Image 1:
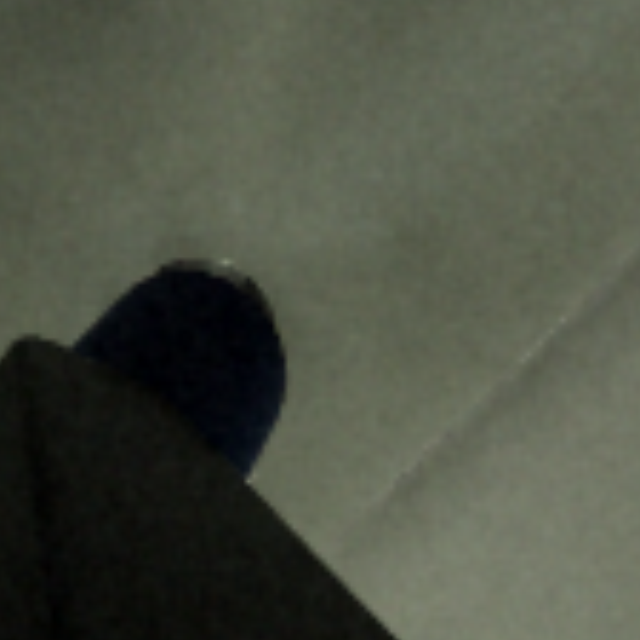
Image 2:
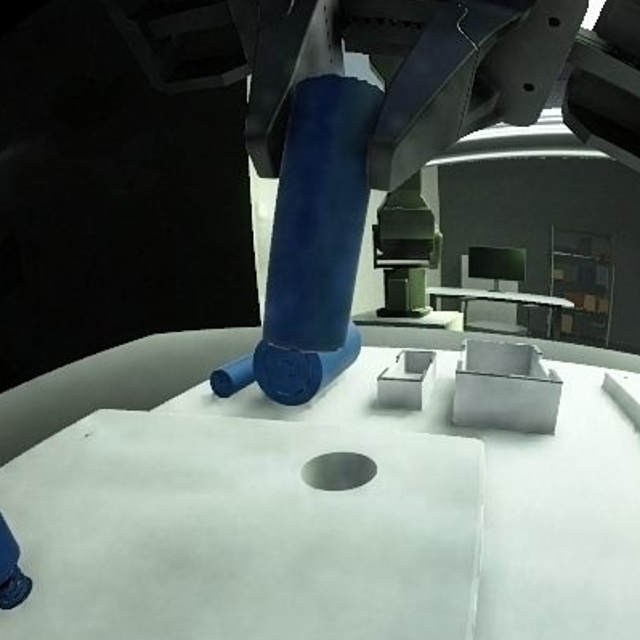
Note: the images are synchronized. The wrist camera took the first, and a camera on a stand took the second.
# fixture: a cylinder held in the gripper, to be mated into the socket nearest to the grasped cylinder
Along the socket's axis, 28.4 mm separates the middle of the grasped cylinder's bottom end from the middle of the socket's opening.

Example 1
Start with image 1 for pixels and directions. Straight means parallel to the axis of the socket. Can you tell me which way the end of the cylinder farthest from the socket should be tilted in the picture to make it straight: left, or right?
Right

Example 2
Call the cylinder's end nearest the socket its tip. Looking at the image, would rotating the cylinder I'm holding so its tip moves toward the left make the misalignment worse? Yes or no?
No

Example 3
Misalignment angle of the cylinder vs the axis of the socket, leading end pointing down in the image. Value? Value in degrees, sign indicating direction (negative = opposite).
-8

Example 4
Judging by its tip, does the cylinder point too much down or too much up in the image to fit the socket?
up

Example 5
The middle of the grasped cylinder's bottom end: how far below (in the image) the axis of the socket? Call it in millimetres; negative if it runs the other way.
-4.1

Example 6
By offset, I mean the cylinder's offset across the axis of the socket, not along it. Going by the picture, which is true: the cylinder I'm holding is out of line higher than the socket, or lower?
higher

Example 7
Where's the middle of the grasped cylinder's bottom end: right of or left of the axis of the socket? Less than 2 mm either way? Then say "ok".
Right
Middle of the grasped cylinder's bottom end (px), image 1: (191, 367)
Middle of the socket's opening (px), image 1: (196, 343)
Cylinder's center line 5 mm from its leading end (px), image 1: (174, 390)
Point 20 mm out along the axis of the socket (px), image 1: (172, 393)
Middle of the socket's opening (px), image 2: (338, 469)
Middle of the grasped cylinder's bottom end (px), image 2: (304, 340)
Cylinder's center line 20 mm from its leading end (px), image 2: (317, 236)
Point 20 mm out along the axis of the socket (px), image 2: (332, 381)
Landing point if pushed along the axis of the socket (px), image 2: (316, 469)
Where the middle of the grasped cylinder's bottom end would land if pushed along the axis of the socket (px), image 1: (222, 301)
